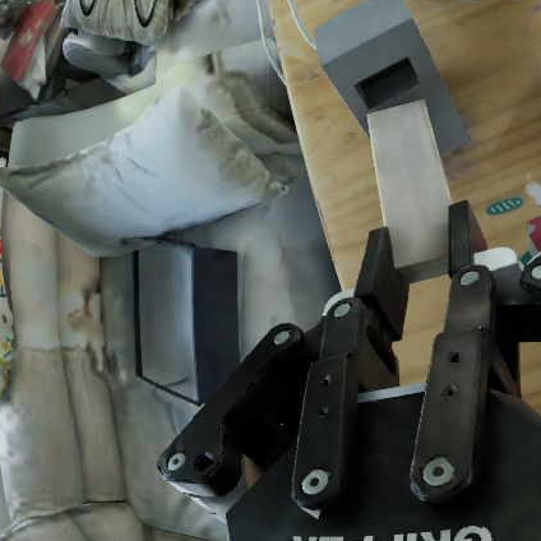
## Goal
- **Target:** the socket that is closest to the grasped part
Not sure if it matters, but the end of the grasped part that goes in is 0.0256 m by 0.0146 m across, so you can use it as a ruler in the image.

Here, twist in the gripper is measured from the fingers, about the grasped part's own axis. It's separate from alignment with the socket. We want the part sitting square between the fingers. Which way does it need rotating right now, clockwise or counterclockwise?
It needs rotating counterclockwise, by 11°.
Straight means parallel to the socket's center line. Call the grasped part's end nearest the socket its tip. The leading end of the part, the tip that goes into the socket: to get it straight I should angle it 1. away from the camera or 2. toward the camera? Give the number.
1
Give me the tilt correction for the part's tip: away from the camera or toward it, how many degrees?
Away from the camera, 7°
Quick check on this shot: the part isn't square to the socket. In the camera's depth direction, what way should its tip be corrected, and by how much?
Away from the camera, 7°
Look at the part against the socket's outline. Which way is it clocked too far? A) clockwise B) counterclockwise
A
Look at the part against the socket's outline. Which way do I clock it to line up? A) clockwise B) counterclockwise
B
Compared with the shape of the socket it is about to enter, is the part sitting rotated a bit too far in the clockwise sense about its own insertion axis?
Yes
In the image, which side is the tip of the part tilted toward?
Right
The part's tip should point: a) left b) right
a
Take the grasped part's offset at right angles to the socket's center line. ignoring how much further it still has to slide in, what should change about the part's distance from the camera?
make it closer
